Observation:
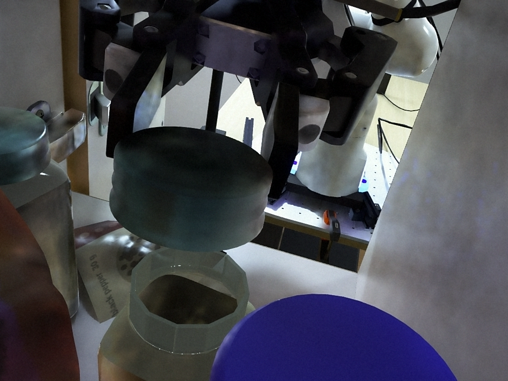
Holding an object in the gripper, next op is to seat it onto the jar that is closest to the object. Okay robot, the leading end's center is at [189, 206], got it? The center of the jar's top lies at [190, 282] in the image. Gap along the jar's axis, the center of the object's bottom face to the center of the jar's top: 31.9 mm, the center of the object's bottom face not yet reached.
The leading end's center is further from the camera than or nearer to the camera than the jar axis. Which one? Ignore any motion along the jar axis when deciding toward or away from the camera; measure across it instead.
nearer
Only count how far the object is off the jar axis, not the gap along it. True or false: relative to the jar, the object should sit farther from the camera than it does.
True
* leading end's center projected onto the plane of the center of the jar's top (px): [179, 286]
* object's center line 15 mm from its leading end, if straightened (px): [194, 162]
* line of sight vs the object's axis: 60 degrees
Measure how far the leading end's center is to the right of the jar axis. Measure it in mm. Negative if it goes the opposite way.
-3.4
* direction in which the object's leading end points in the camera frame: [-0.20, 0.87, 0.44]
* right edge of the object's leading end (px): [265, 218]
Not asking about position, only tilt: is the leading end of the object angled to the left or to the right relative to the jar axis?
left
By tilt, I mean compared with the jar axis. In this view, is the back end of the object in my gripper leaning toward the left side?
No
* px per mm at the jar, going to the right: 3.1
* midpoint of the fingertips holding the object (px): [198, 160]
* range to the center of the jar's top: 16.7 cm
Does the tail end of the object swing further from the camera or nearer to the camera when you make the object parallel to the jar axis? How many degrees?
nearer, 6 degrees
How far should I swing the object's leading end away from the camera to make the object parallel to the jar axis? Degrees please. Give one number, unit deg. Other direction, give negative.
+6
